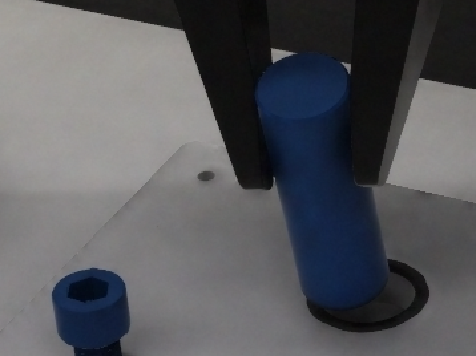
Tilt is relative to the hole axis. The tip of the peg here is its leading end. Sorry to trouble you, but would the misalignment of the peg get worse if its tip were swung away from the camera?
Yes
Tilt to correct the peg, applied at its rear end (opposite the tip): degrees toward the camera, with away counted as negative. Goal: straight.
-14°
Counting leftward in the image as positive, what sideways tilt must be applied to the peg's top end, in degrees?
-5°
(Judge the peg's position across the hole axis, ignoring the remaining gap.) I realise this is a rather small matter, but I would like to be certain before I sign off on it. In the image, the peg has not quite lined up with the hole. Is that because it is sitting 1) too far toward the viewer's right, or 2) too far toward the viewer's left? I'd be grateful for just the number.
2
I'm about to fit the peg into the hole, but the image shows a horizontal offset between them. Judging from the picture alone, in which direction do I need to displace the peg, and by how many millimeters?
Right, 3.7 mm.
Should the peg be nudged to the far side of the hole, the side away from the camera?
Yes
